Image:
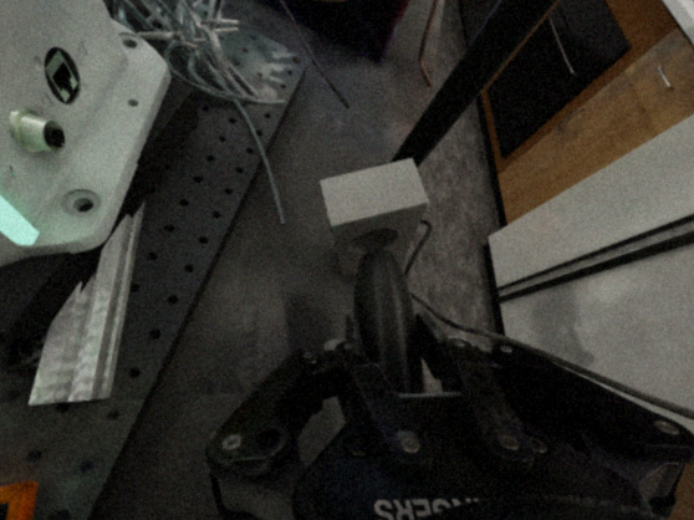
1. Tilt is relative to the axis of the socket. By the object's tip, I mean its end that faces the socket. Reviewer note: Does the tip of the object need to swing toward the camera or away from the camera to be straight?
The tip needs to swing 6° toward the camera.
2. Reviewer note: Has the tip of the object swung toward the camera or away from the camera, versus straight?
The tip has swung 6° away from the camera.
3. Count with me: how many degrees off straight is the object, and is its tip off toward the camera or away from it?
6 degrees, away from the camera.
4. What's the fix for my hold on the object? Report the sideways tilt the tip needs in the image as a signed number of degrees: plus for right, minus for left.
-9°
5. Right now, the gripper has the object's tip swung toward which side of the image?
Right
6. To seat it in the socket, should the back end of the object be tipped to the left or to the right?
right
